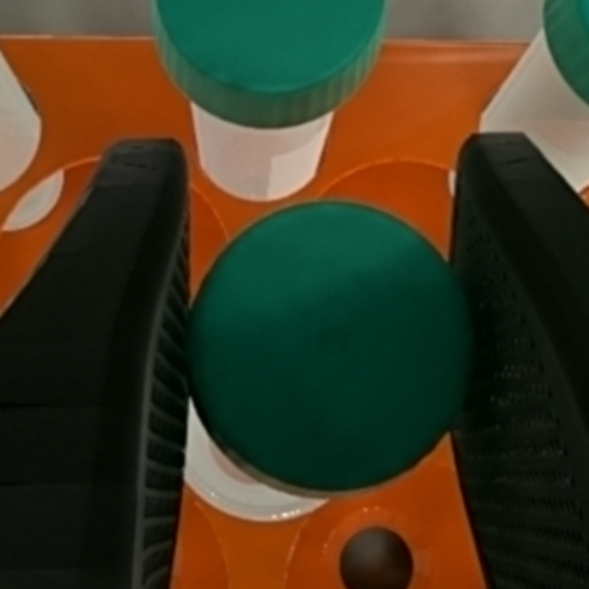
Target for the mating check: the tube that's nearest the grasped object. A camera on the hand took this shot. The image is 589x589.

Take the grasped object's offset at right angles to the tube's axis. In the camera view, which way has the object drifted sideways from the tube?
To the right
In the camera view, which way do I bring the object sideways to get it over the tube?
To the left
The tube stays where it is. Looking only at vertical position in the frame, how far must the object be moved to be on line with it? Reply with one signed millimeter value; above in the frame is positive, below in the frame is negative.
-4.2 mm
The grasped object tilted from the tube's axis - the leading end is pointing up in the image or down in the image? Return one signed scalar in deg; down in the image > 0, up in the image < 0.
0
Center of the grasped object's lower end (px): [324, 351]
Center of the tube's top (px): [267, 409]
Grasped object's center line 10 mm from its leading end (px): [331, 342]
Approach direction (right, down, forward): [-0.03, 0.29, 0.96]
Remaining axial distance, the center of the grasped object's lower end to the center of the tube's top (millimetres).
Can't tell exactly from nearly end-on: probably 1 to 14 mm. A side view would help.
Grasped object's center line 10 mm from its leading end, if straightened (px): [332, 341]
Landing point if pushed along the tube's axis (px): [320, 355]
